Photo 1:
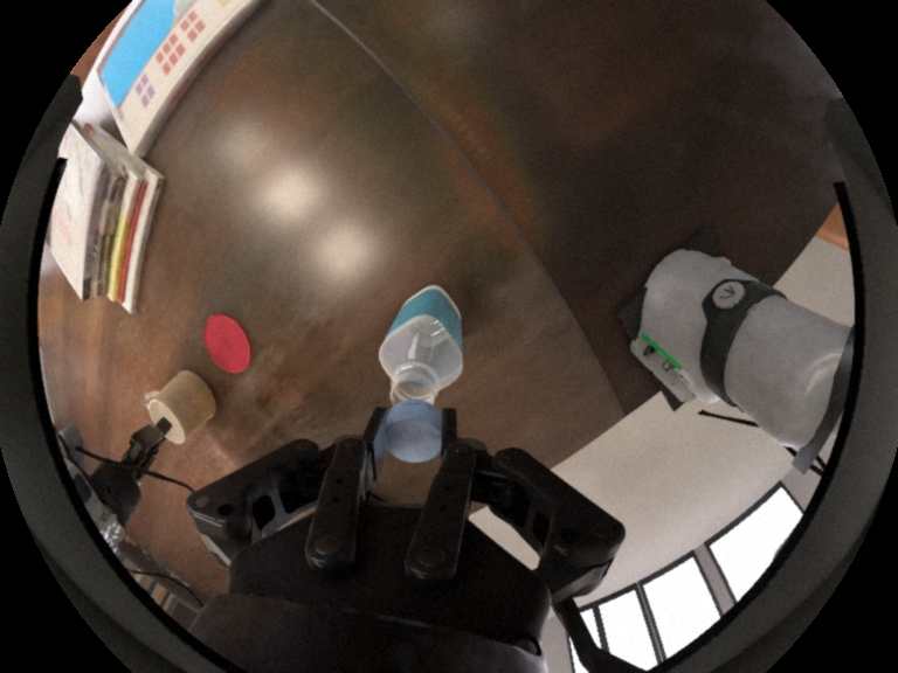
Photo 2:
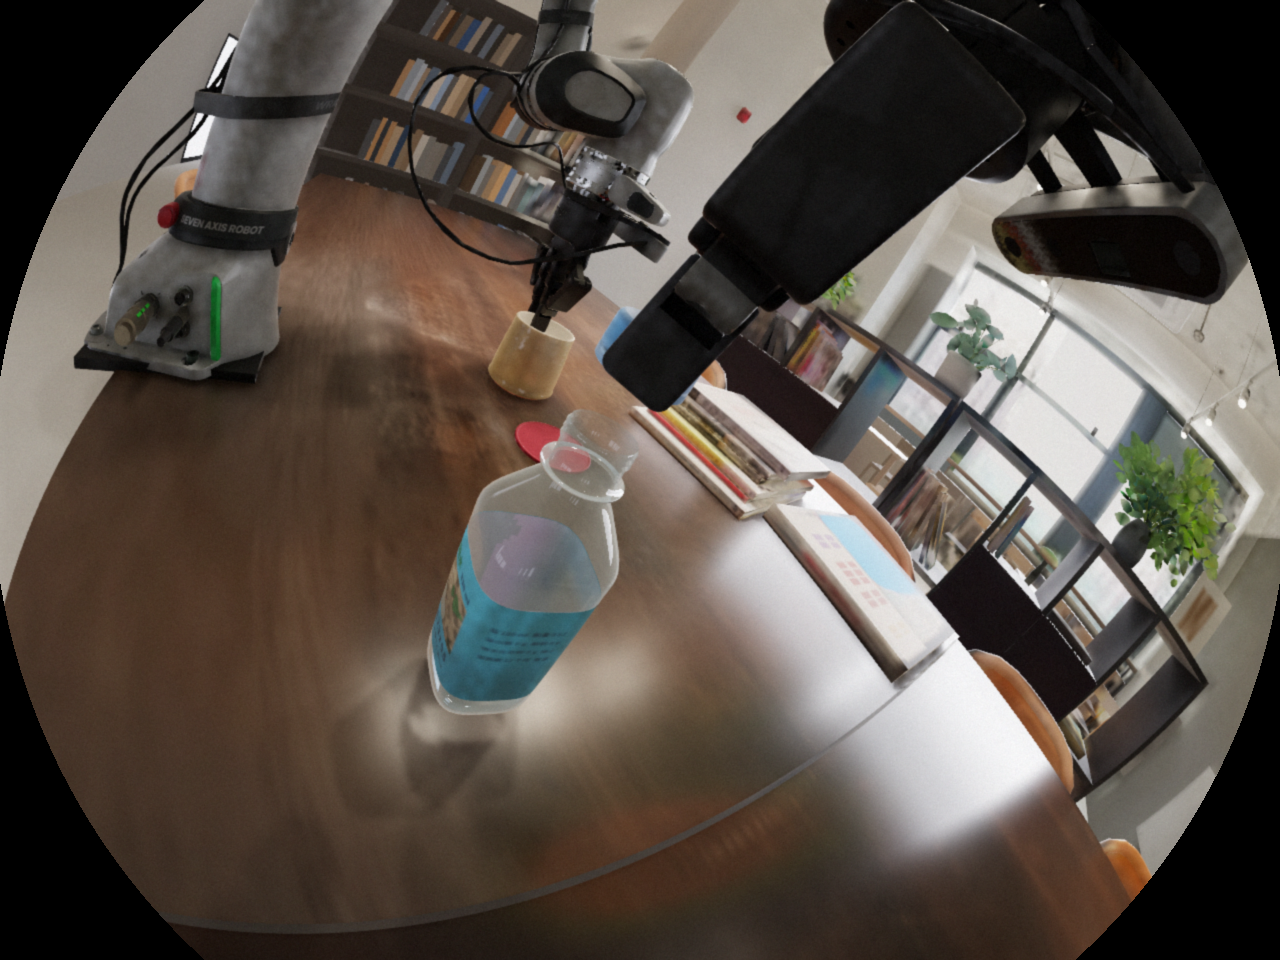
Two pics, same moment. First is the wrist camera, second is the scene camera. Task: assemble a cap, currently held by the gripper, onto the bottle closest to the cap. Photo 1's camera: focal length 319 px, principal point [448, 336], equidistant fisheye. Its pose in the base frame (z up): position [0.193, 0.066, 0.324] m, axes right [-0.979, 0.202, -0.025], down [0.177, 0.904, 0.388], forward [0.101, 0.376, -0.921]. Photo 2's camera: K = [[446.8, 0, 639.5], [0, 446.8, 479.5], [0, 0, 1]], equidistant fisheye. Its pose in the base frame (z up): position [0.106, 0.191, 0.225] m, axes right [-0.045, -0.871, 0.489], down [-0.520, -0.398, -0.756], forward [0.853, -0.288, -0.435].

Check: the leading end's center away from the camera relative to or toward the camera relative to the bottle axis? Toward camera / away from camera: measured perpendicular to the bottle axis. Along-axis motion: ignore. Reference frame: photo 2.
toward
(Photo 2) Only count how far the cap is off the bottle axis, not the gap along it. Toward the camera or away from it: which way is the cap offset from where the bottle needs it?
Toward
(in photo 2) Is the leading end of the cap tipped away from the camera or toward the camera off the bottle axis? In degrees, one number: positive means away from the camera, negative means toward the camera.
2
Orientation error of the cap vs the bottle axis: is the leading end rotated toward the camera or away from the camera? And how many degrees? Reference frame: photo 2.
away, 2°
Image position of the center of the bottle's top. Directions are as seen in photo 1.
[412, 398]
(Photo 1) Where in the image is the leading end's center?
[415, 423]
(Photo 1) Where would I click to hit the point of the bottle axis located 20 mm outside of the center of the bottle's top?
[407, 418]
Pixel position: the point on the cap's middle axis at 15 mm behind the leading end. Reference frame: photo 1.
[413, 440]
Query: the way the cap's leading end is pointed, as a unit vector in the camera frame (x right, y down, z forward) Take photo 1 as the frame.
[-0.01, -0.35, 0.93]
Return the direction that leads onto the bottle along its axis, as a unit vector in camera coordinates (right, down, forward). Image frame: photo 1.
[0.02, -0.39, 0.92]
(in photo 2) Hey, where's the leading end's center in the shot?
[639, 375]
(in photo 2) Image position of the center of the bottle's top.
[604, 432]
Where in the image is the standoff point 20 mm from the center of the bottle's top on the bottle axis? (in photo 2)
[633, 381]
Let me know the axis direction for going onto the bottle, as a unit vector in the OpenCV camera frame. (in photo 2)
[-0.49, 0.76, 0.44]
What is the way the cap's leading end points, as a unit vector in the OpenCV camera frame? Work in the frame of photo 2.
[-0.51, 0.72, 0.46]
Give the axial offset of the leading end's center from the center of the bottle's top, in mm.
24.0 mm
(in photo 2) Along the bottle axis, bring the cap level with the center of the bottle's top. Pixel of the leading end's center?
[602, 438]
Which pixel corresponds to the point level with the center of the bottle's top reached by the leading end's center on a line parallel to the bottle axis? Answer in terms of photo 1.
[419, 398]
